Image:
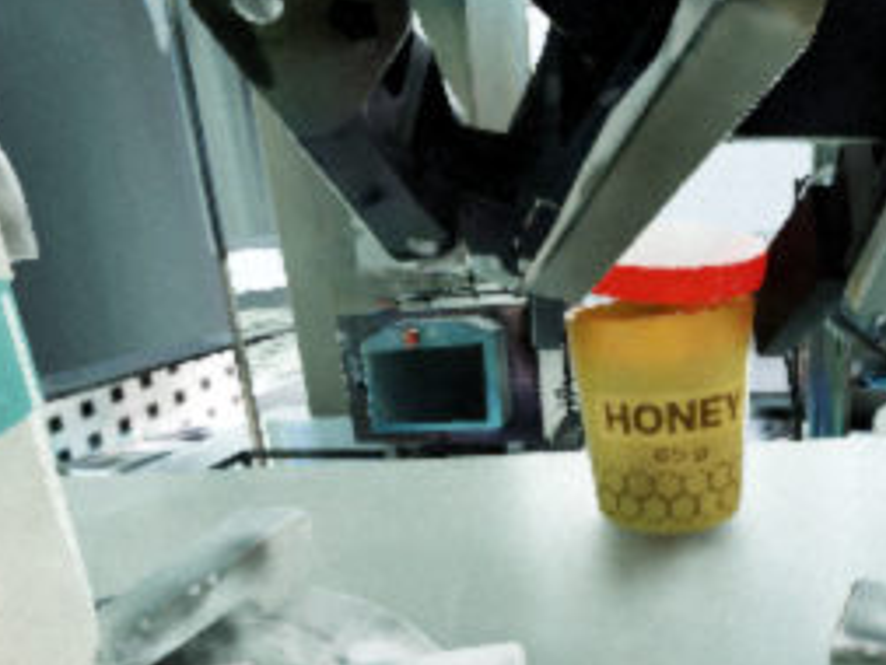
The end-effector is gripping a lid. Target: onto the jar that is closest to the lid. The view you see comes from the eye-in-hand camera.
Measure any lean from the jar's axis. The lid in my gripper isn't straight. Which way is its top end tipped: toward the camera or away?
Toward the camera.

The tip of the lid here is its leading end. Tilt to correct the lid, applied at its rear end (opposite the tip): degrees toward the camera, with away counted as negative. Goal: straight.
-11.0°

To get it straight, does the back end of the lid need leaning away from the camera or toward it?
Away from the camera

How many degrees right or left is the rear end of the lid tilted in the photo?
8.2° right.
